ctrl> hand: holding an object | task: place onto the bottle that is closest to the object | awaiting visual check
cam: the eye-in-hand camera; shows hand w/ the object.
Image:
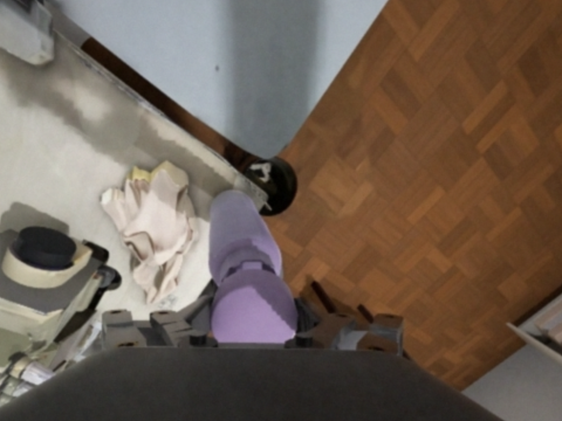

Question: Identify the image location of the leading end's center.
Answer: [253, 304]
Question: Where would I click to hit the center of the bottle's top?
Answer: [251, 287]
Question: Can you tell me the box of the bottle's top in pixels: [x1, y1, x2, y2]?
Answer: [221, 259, 280, 311]
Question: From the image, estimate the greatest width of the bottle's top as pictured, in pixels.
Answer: 61 px
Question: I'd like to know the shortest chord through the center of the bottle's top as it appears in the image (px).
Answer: 51 px
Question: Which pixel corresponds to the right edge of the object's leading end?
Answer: [292, 297]
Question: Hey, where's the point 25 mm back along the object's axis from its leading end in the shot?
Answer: [253, 324]
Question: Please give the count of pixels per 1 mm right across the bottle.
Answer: 1.2
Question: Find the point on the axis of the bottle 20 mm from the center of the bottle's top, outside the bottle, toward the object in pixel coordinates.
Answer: [254, 300]
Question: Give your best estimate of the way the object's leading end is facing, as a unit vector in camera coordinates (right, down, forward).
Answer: [-0.01, -0.37, 0.93]
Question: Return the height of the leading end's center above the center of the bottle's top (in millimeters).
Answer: 28.0 mm
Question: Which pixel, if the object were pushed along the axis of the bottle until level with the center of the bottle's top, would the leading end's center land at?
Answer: [248, 284]
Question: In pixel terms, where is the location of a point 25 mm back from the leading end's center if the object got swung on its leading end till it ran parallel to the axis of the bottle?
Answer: [259, 327]
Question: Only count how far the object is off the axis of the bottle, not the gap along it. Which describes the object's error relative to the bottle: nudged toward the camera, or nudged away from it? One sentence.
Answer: It's nudged toward the camera.
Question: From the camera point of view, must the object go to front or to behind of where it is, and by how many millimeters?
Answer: To behind, 2.8 mm
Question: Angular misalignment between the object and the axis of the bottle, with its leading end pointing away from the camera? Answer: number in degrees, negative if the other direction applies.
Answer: 8
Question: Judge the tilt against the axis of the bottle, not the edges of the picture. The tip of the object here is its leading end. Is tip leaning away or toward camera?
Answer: away
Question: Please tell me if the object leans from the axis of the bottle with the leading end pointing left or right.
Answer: Right
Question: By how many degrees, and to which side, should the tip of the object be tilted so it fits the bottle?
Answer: 6° to the left
